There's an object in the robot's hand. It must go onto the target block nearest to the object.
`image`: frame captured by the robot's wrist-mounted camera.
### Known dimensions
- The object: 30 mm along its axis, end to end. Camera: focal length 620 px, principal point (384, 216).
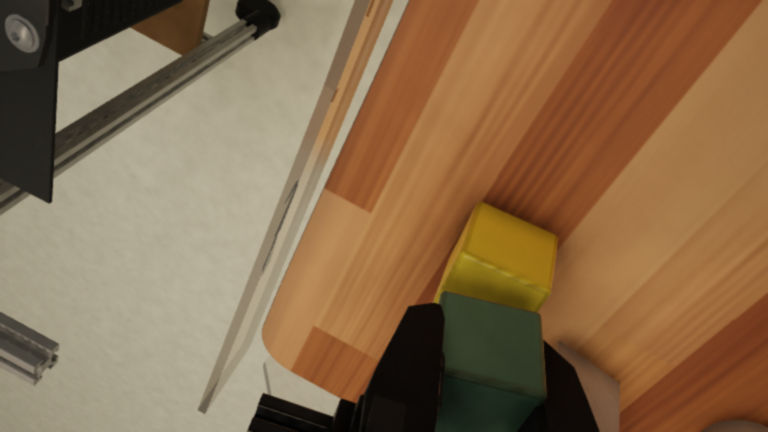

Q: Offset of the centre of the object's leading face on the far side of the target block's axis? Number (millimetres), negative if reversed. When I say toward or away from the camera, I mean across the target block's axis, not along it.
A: -0.3

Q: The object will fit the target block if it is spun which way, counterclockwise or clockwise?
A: clockwise

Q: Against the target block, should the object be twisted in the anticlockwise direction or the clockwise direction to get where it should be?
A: clockwise

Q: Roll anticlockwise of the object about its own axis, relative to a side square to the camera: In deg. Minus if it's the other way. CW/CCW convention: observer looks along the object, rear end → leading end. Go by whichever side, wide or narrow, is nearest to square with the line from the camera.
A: -12

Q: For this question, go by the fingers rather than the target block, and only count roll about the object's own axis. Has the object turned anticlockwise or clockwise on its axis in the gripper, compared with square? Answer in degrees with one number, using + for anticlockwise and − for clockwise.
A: 8
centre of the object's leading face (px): (479, 334)
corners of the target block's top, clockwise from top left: (460, 251), (552, 293), (511, 352), (428, 313)
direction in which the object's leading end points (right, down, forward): [0.17, -0.56, 0.81]
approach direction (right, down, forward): [0.31, -0.54, 0.78]
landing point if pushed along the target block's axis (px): (487, 303)
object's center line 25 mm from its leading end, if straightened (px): (461, 403)
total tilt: 8°
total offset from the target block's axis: 0.3 mm
